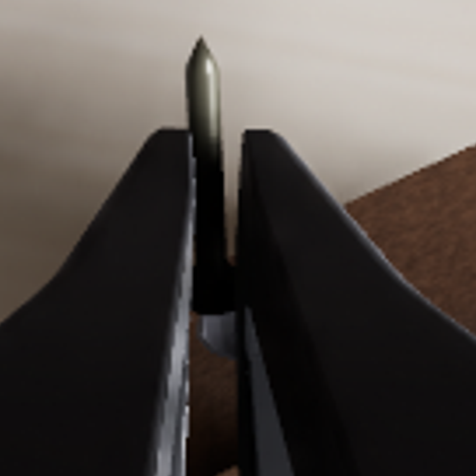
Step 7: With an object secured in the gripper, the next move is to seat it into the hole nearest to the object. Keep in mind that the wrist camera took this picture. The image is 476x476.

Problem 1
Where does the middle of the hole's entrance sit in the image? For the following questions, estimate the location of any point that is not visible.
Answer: (251, 322)
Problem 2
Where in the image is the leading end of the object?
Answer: (212, 292)
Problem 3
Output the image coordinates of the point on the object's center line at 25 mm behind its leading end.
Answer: (200, 41)
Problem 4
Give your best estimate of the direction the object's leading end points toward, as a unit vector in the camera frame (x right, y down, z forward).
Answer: [0.07, 0.88, 0.47]
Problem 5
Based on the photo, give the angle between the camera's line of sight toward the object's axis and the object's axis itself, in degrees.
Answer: 50°
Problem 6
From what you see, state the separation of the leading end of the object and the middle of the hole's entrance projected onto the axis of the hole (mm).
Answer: 7.0 mm
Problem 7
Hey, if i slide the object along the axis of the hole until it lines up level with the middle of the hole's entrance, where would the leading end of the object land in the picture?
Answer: (225, 354)
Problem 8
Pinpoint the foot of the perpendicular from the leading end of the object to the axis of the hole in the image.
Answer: (238, 261)
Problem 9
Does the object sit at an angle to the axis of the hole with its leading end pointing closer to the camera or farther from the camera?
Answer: farther
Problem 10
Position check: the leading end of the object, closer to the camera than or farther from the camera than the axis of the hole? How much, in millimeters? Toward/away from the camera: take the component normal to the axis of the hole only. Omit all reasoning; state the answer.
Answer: closer, 3.5 mm
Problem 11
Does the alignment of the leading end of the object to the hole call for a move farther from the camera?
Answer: yes
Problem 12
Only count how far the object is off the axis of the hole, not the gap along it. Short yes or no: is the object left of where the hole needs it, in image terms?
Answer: Yes
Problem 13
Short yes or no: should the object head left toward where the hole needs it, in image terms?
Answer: No
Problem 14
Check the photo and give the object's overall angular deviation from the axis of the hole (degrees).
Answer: 7°
